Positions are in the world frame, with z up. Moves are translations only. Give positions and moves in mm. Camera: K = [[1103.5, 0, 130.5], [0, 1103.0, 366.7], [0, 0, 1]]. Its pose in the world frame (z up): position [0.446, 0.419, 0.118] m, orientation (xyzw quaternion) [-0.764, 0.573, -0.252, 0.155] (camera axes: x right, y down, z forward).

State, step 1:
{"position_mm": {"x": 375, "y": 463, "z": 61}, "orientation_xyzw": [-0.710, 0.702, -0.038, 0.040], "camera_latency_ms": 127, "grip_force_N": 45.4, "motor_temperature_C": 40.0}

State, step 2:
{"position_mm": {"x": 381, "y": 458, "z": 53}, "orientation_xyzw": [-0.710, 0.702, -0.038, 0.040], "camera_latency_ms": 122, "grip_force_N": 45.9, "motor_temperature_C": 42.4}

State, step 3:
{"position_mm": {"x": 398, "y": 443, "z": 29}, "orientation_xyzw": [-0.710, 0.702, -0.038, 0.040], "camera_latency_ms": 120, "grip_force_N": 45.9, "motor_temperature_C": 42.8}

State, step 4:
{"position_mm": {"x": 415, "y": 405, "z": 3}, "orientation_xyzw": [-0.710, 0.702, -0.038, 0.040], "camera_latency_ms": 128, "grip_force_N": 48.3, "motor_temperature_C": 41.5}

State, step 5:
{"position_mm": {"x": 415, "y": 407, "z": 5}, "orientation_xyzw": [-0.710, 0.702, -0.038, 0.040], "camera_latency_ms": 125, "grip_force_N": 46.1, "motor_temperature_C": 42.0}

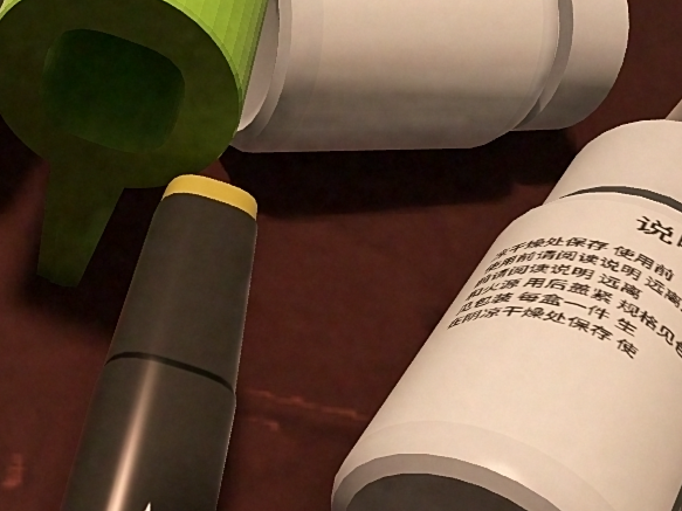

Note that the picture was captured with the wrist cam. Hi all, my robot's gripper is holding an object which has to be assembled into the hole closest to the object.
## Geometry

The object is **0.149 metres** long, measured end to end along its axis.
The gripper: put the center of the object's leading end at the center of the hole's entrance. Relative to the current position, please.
{"x": 3, "y": 14, "z": 9}
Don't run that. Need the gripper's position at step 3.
{"x": 398, "y": 443, "z": 29}
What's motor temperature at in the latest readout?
42.0 C
